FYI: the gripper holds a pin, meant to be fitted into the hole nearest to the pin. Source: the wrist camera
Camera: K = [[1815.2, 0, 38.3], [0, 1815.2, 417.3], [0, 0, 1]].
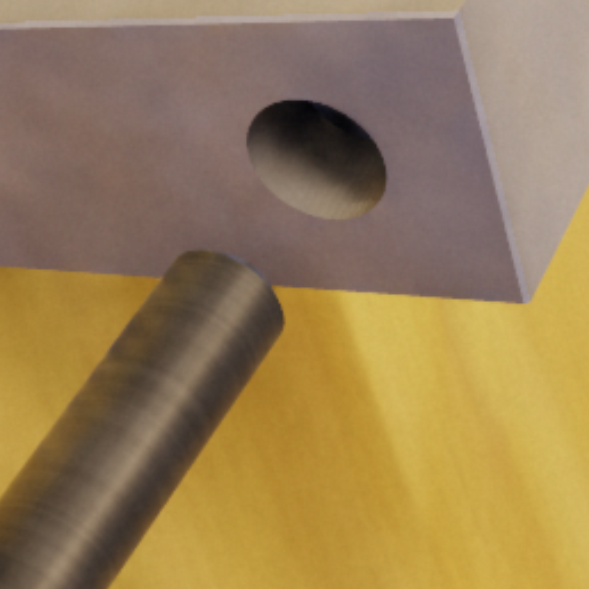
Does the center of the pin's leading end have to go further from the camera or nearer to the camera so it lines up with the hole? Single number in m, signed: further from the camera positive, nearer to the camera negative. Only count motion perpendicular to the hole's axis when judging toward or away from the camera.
0.0036

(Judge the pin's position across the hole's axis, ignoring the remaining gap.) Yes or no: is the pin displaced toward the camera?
Yes

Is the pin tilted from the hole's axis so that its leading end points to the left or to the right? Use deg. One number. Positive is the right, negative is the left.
2

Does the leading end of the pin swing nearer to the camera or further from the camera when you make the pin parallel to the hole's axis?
Further

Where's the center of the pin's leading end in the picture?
[235, 285]

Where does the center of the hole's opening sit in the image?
[315, 161]

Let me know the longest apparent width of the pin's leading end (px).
129 px

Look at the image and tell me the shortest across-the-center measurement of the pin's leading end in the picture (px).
74 px

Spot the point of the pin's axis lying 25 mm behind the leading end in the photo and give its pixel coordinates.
[67, 523]

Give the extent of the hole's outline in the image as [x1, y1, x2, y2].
[246, 99, 386, 219]

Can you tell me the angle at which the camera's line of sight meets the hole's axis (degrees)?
46°

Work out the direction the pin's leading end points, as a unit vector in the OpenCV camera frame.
[0.53, -0.71, 0.46]

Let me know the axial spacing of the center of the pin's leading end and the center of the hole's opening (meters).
0.0190 m

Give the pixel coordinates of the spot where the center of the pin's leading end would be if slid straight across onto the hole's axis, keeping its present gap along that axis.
[220, 310]

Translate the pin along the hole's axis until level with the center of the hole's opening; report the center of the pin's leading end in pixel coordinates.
[331, 134]
